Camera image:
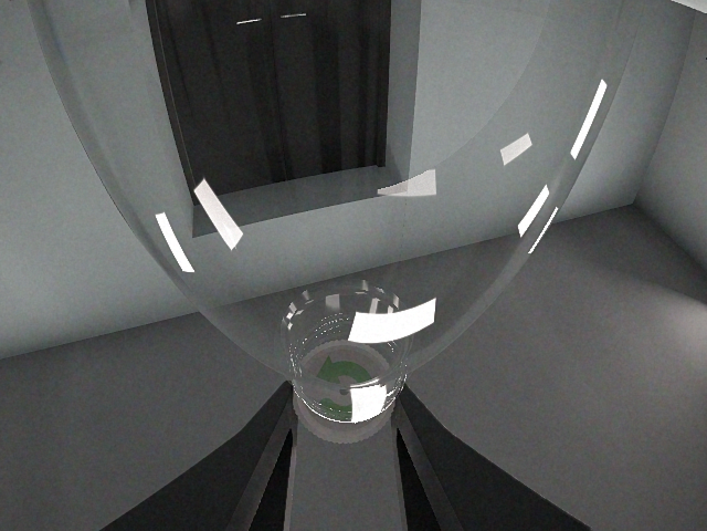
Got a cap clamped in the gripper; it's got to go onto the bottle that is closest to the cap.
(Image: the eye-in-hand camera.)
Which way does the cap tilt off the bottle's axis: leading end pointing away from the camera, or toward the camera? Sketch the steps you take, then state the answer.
Leading end at [343, 391]
10 mm back along its center line: [343, 390]
If it were straight, that would be at [344, 405]
The difference has a component of 12.8 px away from the camera
At about 2.79 px/mm, that's 12.8 / 2.79 = 4.6 mm
Its tail end leans asin(4.6 / 10) = 27° that way, so its leading end points toward the camera
Final answer: toward
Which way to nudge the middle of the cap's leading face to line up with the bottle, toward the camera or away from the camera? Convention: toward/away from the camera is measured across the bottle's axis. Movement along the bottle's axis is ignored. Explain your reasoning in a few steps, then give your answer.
Leading end at [343, 391], bottle at [348, 374]
Gap along the axis ≈ 13.9 mm
Pushed straight on, it lands at [342, 369]
Its miss has a component of 5.4 px away from the camera
Scale that way ≈ 3.32 px/mm
Offset = 5.4 / 3.32 = 1.6 mm
Final answer: toward
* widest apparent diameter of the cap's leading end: 107 px
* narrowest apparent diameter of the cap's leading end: 104 px
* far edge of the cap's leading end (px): [341, 339]
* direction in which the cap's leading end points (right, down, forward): [0.02, -0.32, -0.95]
